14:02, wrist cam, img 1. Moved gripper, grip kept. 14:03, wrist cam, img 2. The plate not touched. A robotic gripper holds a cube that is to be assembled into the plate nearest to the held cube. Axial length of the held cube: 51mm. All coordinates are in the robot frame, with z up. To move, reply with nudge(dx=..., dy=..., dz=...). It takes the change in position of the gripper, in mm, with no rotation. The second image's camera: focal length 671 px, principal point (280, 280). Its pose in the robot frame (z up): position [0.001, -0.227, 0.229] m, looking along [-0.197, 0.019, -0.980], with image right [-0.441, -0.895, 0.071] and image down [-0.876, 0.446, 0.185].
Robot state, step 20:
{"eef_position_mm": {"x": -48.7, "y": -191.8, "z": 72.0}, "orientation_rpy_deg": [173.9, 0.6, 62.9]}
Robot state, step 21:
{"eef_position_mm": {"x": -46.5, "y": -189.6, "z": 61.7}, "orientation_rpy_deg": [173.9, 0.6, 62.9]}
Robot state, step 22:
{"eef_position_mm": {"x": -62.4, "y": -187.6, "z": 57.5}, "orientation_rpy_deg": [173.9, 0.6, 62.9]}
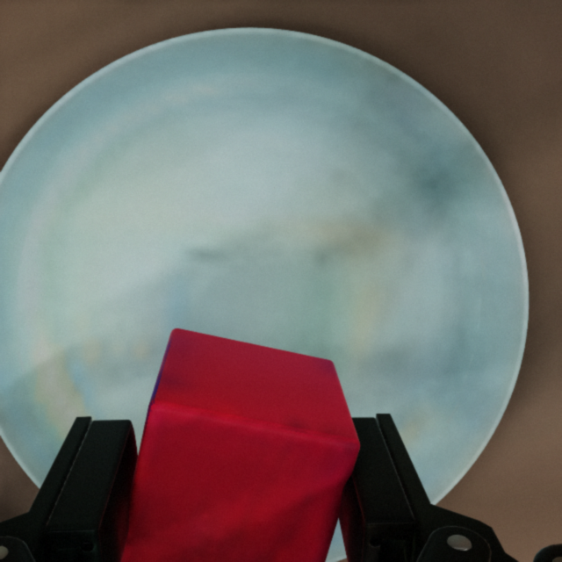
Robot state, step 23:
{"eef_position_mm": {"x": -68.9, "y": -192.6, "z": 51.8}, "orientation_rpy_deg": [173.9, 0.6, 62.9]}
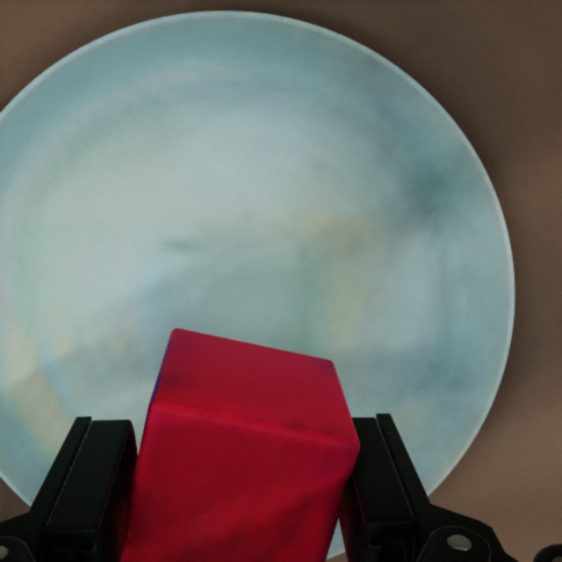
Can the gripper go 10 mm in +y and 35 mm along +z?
nudge(dx=0.0, dy=10.0, dz=35.0)
